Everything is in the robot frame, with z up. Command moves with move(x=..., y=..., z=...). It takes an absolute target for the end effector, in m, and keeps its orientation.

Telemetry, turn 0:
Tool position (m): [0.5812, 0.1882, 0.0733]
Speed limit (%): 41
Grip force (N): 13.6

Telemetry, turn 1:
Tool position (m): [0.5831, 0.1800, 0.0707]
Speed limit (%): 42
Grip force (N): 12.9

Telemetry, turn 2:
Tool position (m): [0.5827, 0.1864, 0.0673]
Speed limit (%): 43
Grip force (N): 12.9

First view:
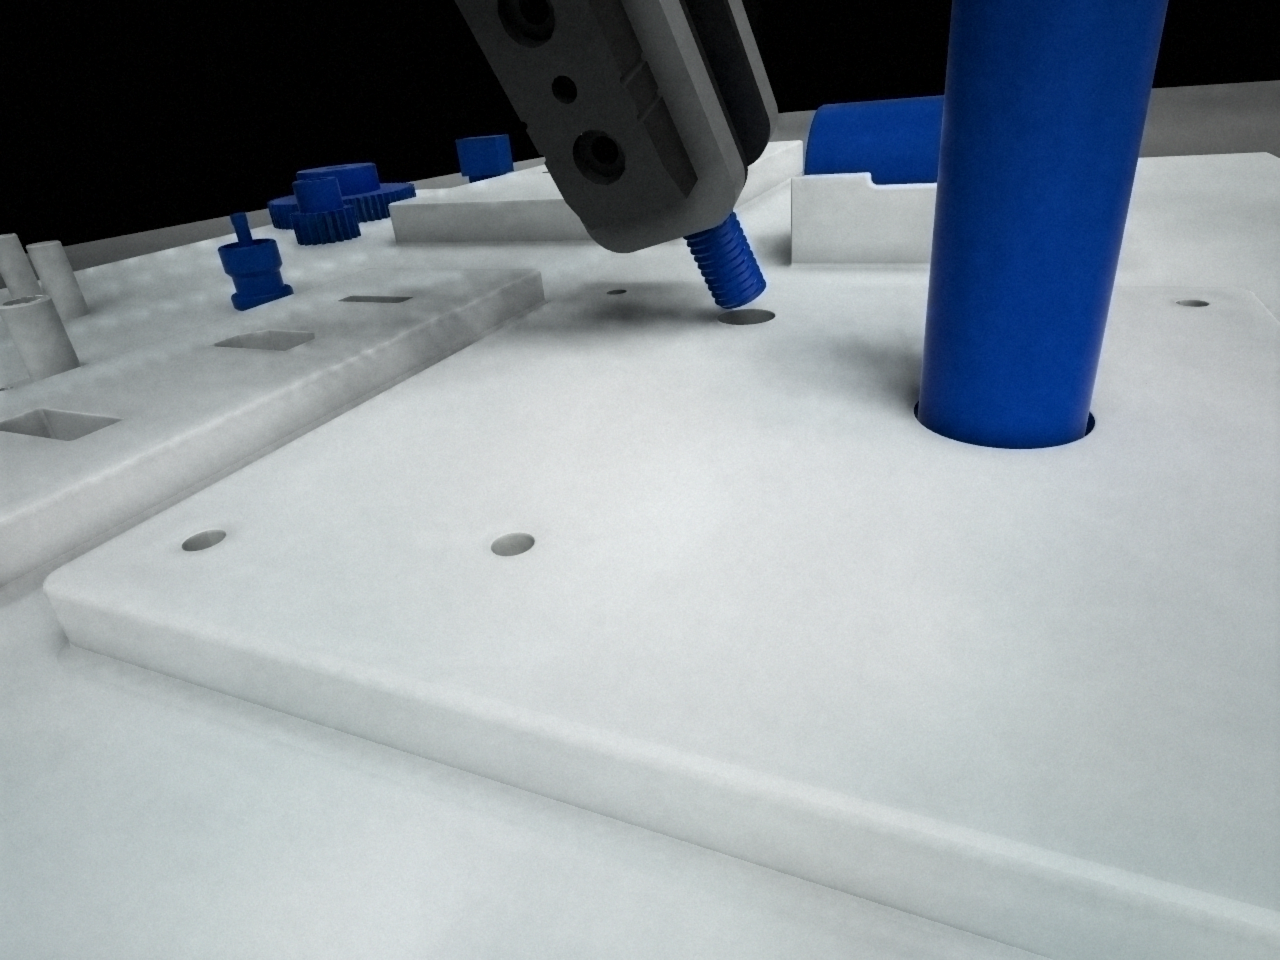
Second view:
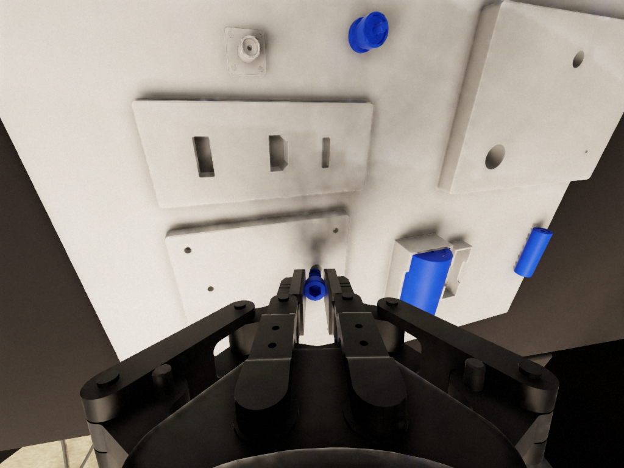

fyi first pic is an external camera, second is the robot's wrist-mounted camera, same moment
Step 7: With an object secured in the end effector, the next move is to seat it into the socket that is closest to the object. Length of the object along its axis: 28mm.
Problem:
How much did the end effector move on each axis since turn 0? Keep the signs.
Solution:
[0.0015, -0.0018, -0.0060]
